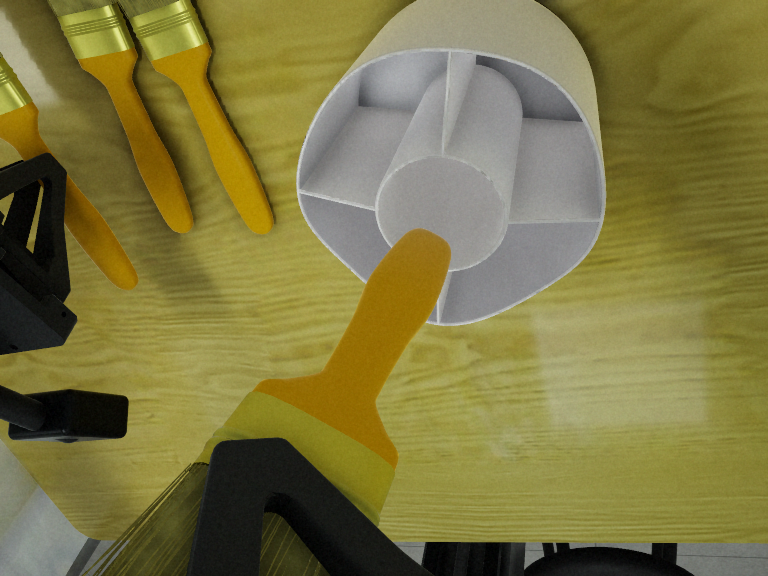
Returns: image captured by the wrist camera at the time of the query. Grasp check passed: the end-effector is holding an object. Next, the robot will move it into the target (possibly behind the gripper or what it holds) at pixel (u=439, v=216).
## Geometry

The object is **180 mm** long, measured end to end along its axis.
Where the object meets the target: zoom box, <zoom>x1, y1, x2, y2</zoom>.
<zoom>280, 90, 570, 380</zoom>
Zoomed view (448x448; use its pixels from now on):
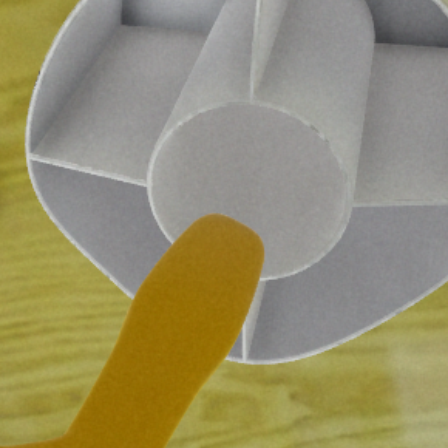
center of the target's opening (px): [247, 195]
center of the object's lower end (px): [235, 229]
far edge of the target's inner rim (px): [223, 272]
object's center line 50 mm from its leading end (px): [181, 325]
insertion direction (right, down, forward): [0.22, -0.57, 0.79]
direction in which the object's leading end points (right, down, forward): [0.28, -0.44, 0.85]

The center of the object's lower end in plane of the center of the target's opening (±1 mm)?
no
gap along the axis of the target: 16 mm
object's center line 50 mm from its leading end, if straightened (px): [196, 358]
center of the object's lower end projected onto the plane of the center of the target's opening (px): [246, 195]

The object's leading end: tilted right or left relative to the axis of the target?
right

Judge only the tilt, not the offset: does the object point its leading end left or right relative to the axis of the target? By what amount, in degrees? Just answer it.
right, 5 degrees

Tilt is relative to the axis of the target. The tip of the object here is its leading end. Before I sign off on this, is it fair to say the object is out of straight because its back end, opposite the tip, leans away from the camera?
No

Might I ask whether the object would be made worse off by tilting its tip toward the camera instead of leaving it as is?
No

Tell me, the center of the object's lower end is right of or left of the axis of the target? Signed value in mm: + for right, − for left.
0
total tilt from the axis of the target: 9 degrees
